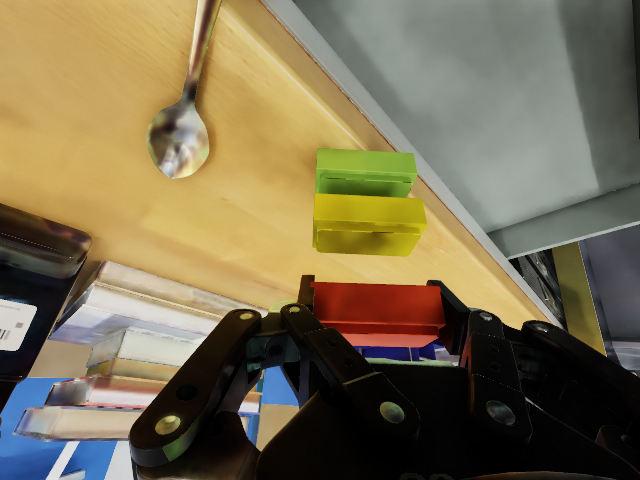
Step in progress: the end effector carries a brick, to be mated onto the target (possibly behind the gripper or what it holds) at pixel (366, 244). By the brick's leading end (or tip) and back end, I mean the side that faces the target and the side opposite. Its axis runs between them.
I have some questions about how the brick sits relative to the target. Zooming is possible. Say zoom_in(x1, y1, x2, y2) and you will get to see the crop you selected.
zoom_in(290, 150, 500, 360)
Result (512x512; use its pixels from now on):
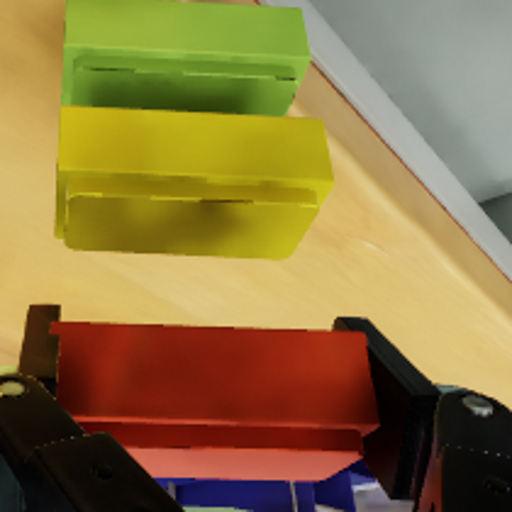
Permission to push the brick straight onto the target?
Yes. It's lined up and straight, so guide it straight on.
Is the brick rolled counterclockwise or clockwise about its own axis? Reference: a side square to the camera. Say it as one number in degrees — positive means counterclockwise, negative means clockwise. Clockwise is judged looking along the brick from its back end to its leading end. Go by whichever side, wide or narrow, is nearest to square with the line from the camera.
-12.3
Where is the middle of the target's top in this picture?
(185, 229)
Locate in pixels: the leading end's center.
(194, 352)
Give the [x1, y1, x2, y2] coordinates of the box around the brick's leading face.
[47, 319, 366, 380]
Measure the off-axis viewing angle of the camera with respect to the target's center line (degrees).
59.4°
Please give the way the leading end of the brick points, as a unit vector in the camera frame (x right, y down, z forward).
[0.02, -0.86, 0.51]
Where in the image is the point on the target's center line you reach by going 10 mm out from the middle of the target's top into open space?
(187, 266)
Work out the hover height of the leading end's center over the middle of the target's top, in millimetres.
32 mm
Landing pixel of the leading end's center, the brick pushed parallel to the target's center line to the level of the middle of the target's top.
(187, 229)
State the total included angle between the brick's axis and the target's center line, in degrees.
1.4°
